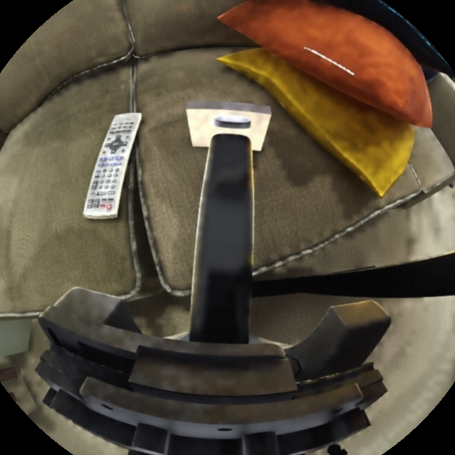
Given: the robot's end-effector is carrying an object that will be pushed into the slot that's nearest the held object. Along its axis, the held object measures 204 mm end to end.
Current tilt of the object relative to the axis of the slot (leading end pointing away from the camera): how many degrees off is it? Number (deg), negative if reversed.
-1

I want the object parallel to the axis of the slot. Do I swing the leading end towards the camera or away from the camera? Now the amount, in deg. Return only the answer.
Away, 1°

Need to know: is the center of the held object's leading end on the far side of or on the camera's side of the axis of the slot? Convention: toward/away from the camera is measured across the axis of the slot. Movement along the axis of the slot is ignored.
Camera's side

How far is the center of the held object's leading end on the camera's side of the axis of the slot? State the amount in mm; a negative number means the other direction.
7.4

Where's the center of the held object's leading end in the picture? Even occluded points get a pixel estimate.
[231, 138]

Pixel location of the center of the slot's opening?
[232, 122]

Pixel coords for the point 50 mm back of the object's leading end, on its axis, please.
[228, 178]

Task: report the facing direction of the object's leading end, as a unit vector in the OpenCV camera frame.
[0.06, -0.97, 0.25]

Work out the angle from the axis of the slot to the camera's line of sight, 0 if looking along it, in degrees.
42°

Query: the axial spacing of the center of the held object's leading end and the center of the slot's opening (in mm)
33.7 mm

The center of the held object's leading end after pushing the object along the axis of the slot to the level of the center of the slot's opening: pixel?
[232, 117]

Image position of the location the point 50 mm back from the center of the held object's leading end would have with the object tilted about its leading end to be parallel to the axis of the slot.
[228, 178]
